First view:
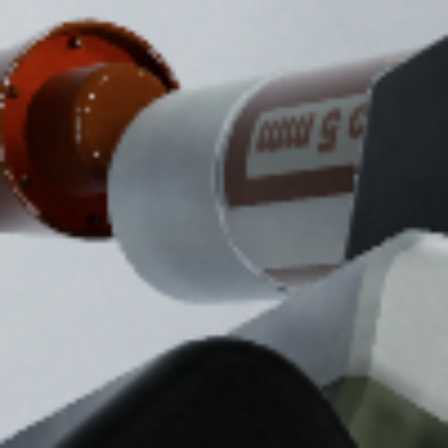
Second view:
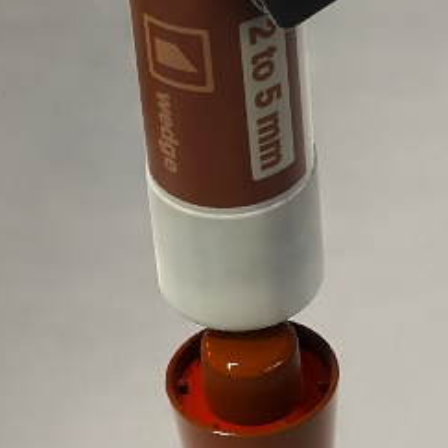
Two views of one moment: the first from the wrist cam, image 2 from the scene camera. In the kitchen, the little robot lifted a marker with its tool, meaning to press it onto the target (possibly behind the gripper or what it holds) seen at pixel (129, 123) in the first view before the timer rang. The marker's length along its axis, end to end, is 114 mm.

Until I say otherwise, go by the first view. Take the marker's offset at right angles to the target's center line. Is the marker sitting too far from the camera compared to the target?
Yes
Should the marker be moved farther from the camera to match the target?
No
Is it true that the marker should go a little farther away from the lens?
No
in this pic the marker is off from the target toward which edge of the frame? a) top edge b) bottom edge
b
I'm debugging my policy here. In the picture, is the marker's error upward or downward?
Downward
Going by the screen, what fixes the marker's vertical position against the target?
Bring it higher
